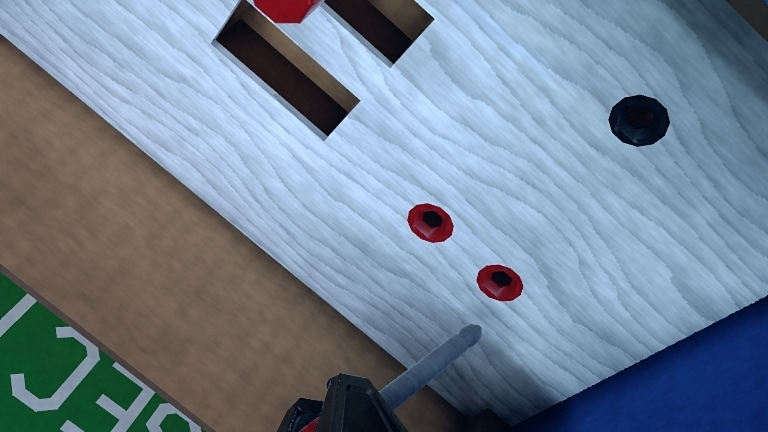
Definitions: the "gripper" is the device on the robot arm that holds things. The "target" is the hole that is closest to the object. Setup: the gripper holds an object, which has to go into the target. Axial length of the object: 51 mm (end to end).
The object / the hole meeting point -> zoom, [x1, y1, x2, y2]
[300, 132, 600, 432]
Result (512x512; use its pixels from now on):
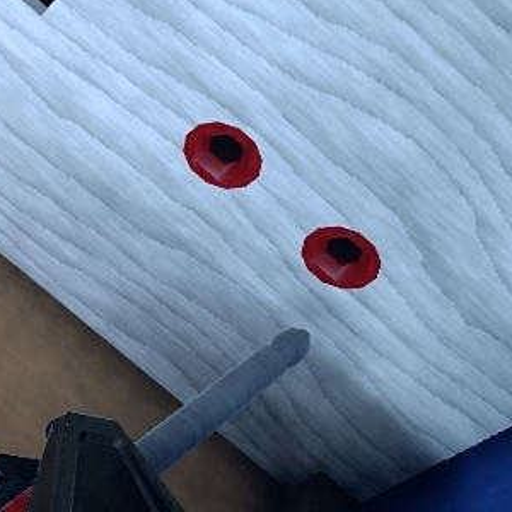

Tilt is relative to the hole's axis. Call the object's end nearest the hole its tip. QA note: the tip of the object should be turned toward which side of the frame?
Left

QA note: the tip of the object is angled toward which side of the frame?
Right

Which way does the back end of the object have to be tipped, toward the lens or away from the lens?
Away from the lens

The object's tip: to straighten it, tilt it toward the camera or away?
Toward, by 12.0°.

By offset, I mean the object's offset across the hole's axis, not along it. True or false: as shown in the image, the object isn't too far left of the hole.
False
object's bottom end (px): x=305, y=335
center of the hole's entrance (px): x=341, y=258
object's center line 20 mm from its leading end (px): x=213, y=406
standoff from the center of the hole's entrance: 15.4 mm
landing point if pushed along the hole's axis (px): x=336, y=252
